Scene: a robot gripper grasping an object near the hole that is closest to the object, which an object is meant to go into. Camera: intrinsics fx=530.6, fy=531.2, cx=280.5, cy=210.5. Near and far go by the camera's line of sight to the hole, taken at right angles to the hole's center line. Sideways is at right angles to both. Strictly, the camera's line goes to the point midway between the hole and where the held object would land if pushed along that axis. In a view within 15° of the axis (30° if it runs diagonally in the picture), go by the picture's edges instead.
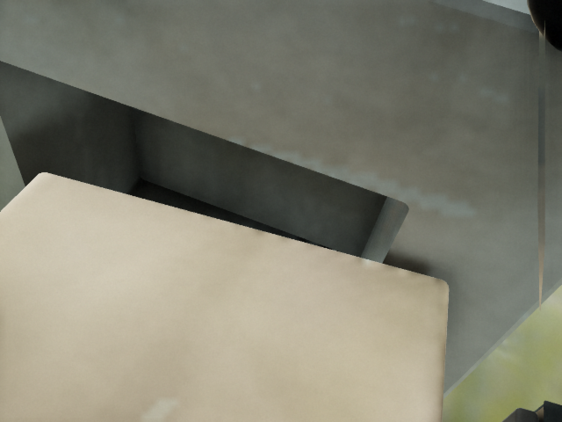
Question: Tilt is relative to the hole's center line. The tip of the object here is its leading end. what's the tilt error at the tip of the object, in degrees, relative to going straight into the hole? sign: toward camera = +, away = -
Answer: -7°

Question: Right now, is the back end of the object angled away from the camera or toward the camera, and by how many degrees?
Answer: Toward the camera, 7 degrees

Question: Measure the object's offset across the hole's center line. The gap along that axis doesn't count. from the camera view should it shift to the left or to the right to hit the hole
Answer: to the left

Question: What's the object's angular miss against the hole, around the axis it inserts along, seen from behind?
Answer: 4 degrees counterclockwise

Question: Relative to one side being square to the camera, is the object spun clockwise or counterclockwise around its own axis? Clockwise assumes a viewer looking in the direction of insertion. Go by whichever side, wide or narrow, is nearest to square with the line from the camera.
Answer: Counterclockwise

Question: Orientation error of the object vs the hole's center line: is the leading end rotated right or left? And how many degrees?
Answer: 1 degree left

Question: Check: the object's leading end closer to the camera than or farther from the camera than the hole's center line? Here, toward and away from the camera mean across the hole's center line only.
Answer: Farther

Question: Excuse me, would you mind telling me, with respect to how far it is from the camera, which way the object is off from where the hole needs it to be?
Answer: Too far from the camera
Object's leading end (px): [228, 339]
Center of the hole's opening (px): [184, 256]
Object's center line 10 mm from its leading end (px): [207, 389]
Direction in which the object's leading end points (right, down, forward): [0.27, -0.64, 0.72]
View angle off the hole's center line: 60 degrees
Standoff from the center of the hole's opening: 7.2 mm
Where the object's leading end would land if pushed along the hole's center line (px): [243, 307]
